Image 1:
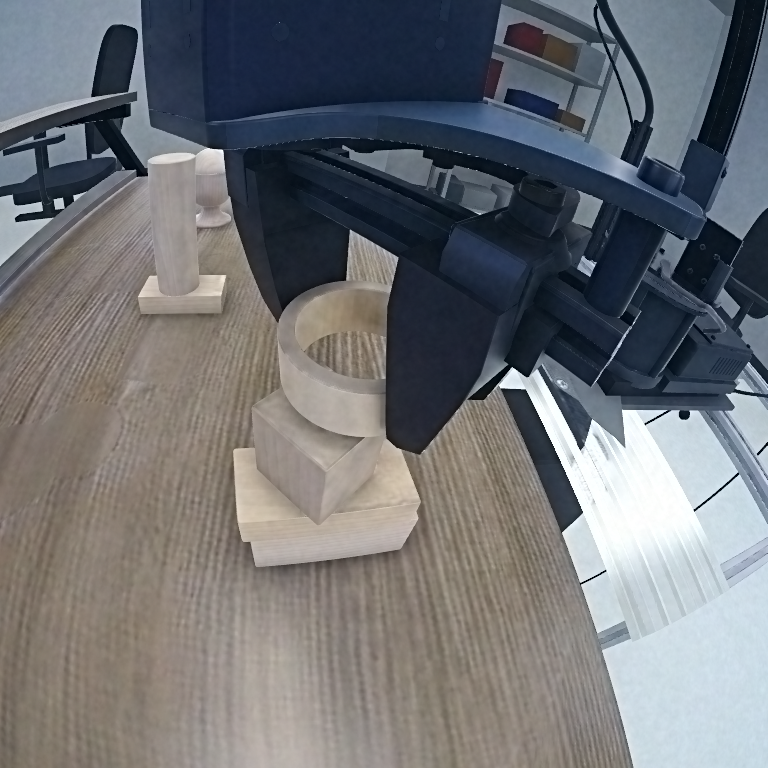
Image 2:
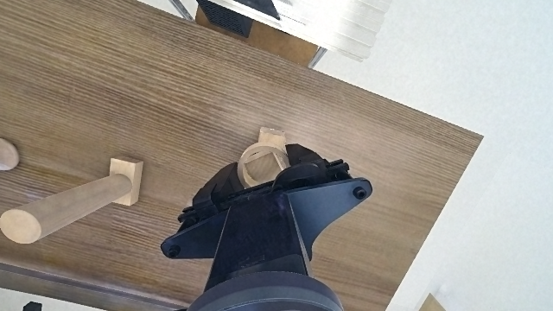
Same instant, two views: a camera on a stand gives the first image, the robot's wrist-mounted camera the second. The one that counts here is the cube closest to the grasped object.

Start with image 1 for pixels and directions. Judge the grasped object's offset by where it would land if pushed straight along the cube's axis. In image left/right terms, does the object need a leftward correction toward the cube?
Yes
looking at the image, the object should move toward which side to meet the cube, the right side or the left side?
the left side
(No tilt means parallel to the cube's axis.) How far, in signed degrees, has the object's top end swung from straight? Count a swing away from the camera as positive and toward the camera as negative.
-3.7°
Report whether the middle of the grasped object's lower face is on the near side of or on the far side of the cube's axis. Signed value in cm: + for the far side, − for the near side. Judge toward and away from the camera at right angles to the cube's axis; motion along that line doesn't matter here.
0.38
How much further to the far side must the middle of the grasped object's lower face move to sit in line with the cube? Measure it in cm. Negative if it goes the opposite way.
-0.38
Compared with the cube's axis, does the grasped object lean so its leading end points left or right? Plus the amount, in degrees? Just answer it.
3.3° right
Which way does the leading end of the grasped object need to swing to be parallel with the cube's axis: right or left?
Left
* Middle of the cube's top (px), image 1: (323, 409)
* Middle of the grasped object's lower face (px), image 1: (359, 372)
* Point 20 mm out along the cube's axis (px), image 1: (330, 353)
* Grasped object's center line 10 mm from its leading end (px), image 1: (362, 343)
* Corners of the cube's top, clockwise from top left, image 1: (248, 404), (321, 360), (396, 413), (325, 472)
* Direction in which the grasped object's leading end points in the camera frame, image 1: [-0.13, 0.68, 0.72]
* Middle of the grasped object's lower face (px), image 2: (264, 165)
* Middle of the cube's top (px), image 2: (264, 171)
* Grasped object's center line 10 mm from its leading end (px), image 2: (264, 169)
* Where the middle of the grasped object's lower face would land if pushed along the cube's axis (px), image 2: (265, 162)
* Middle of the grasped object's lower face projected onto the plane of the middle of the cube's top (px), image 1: (352, 403)
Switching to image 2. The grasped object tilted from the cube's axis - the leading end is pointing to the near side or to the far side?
Near side
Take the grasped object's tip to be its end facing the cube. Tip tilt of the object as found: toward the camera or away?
As found, the tip is tilted 4.4° toward the camera.
